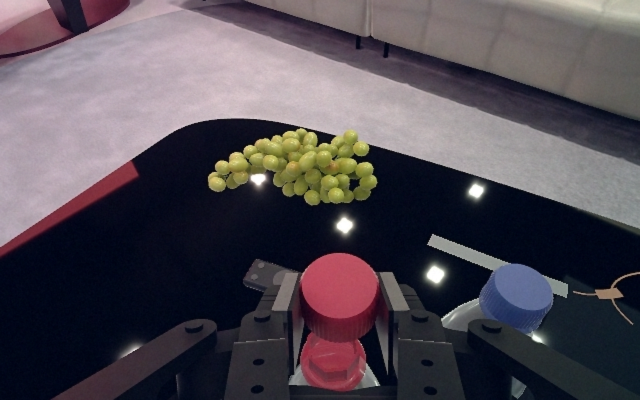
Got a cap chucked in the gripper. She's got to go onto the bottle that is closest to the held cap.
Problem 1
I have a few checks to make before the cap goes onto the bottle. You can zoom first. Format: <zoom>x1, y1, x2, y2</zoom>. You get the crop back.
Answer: <zoom>250, 240, 410, 400</zoom>
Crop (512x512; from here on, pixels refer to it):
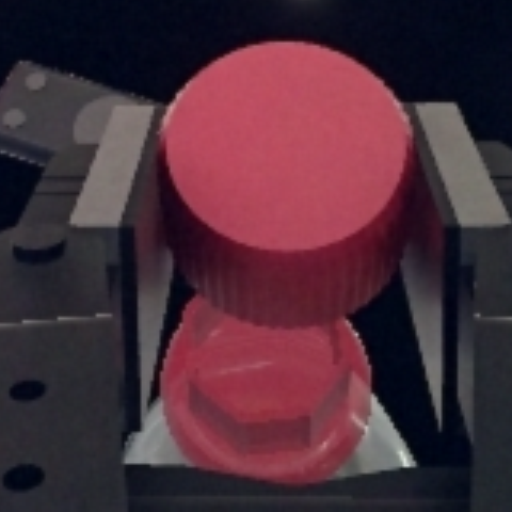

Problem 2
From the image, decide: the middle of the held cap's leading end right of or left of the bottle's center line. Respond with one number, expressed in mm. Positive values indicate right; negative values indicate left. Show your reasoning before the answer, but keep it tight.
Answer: Lower end at (286, 208), bottle at (265, 336)
Gap along the axis ≈ 33.9 mm
Pushed straight on, it lands at (284, 328)
Its miss has a component of 18.7 px right
Scale that way ≈ 7.03 px/mm
Offset = 18.7 / 7.03 = 2.7 mm
Final answer: +2.7

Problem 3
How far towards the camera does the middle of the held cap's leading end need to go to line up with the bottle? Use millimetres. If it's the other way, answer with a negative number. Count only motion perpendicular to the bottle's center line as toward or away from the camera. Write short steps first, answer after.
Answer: Lower end at (286, 208), bottle at (265, 336)
Gap along the axis ≈ 33.9 mm
Pushed straight on, it lands at (284, 328)
Its miss has a component of 8.1 px farther from the camera
Scale that way ≈ 6.87 px/mm
Offset = 8.1 / 6.87 = 1.2 mm
Final answer: +1.2

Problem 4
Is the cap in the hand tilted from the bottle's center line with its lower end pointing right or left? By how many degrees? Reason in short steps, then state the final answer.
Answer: Lower end at (286, 208)
10 mm back along its center line: (285, 166)
If it were straight, that would be at (286, 165)
The difference has a component of 1.2 px left
At about 8.57 px/mm, that's 1.2 / 8.57 = 0.1 mm
Its top leans asin(0.1 / 10) = 1° that way, so its lower end points right
Final answer: 1 deg right
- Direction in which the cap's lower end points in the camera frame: [0.04, 0.69, 0.72]
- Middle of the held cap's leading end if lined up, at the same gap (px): (264, 217)
